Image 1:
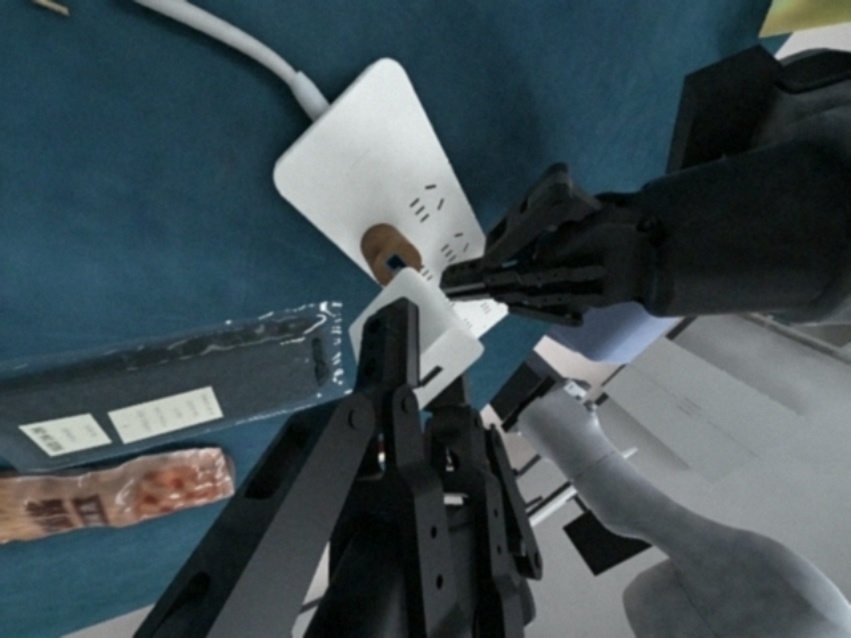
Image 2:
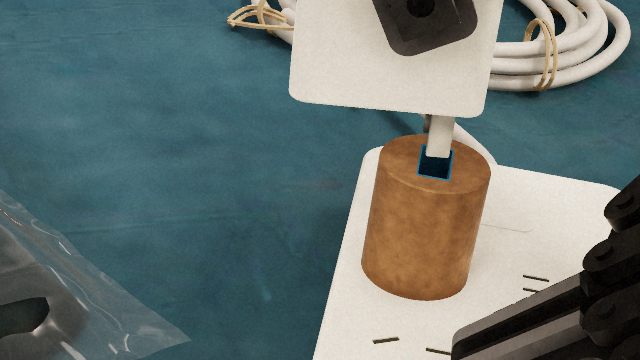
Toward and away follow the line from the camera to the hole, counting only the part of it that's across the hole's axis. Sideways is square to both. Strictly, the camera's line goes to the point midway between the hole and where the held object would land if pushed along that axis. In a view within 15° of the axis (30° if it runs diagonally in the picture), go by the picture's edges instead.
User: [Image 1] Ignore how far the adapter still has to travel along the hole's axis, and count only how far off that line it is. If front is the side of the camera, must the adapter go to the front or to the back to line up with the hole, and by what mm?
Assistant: To the front, 2.4 mm.
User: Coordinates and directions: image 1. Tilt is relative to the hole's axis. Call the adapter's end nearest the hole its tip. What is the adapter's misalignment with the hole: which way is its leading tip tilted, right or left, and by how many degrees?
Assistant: Right, 2 degrees
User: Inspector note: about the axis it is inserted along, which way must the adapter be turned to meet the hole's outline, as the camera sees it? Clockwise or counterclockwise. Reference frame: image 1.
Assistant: clockwise
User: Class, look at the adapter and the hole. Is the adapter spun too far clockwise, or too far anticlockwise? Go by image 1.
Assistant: anticlockwise
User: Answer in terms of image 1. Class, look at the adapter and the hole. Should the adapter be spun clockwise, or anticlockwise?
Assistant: clockwise
